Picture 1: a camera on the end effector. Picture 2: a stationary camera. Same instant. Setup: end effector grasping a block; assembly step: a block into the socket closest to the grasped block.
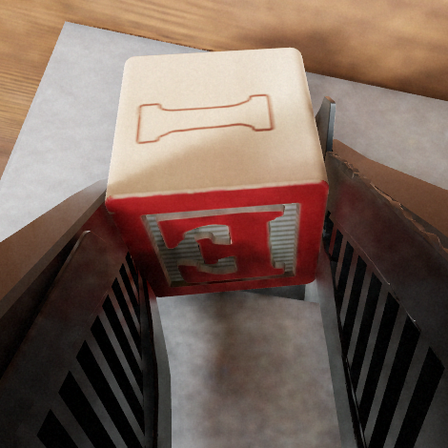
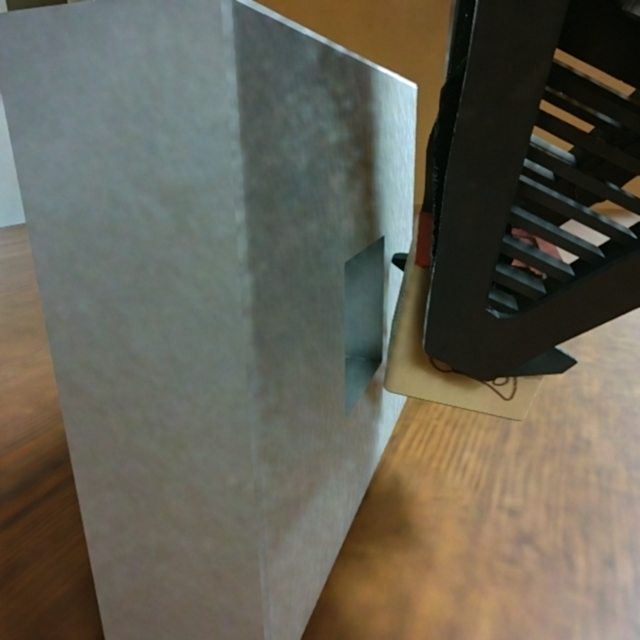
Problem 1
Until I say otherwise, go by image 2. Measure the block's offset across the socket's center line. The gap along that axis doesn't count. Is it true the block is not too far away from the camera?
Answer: No

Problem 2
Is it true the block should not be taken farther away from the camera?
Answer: Yes

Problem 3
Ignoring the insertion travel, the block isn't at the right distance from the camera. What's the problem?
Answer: It's too far from the camera.

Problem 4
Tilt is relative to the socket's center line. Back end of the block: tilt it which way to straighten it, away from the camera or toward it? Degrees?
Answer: Toward the camera, 14°

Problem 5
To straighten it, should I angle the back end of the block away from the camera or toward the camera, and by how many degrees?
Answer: Toward the camera, 14 degrees

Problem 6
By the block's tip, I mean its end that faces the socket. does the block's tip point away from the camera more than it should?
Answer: no

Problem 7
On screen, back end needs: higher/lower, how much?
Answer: Higher, 7°

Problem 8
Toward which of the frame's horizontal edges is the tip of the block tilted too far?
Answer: Toward the top edge

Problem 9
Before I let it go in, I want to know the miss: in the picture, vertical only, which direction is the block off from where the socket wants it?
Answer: Up

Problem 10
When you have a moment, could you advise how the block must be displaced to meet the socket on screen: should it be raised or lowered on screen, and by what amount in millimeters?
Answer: Lowered, 6 mm

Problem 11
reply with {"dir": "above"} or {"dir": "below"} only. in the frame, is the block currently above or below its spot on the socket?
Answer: {"dir": "above"}
